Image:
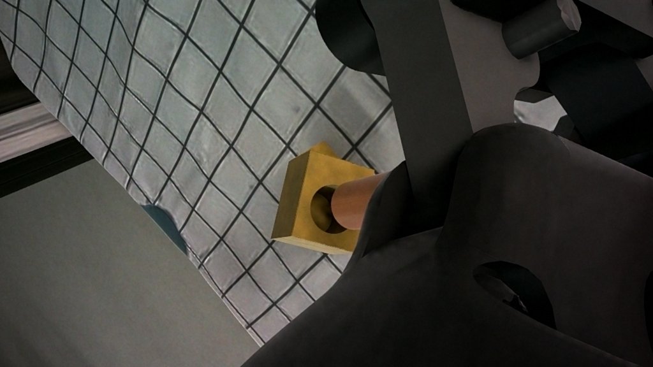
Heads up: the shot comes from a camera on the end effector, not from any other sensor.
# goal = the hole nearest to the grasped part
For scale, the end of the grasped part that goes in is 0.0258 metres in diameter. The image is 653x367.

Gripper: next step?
Swing the grasped part's back end 2° nearer to the camera, pivoting on its leading end. Shift the grasped part 1.5 mm nearer to the camera. Then guide it straight in.

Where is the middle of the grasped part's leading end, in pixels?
(352, 205)

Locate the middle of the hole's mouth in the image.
(333, 209)

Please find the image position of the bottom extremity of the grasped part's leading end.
(357, 229)

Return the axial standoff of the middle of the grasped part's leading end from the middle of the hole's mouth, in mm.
23.1

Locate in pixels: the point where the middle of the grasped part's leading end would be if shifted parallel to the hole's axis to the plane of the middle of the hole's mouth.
(336, 209)
